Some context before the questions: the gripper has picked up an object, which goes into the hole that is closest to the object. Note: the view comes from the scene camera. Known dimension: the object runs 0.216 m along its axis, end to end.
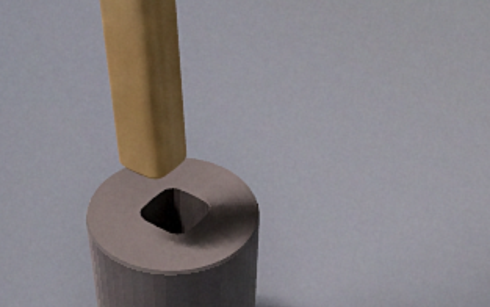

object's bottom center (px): (153, 163)
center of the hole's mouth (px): (175, 210)
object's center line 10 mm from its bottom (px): (147, 99)
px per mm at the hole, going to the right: 7.4
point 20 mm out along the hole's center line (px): (171, 101)
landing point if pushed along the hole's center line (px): (157, 228)
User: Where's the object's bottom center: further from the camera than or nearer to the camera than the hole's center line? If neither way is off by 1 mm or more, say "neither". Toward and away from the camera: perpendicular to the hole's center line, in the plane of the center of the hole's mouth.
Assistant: nearer
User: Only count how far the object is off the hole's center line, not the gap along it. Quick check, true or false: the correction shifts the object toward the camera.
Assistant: False
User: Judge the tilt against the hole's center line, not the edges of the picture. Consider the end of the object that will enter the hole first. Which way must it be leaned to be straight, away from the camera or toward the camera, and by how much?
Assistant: Away from the camera, 5.3°
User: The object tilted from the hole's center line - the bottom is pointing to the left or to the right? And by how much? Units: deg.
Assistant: right, 1.7 degrees
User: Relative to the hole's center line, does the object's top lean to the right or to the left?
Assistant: left
